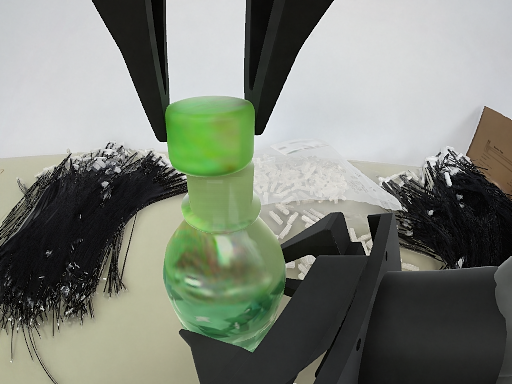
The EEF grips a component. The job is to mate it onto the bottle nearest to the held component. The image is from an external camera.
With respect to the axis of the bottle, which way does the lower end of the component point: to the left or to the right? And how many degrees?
Right, 1°
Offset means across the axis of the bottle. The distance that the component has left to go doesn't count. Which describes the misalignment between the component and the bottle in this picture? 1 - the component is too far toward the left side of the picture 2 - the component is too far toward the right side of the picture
1
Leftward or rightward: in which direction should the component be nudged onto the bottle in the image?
Rightward
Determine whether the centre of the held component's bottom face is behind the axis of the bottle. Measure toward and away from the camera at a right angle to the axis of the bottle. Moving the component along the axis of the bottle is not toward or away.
Yes
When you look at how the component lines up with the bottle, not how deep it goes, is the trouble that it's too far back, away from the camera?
Yes
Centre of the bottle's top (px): (219, 164)
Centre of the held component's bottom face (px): (211, 155)
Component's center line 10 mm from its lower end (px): (210, 129)
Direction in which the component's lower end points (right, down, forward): [-0.05, 0.82, 0.57]
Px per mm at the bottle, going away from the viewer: 1.4
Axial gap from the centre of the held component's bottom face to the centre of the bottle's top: 2 mm
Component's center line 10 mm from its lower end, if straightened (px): (210, 129)
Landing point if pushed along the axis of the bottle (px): (211, 160)
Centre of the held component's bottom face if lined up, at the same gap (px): (219, 159)
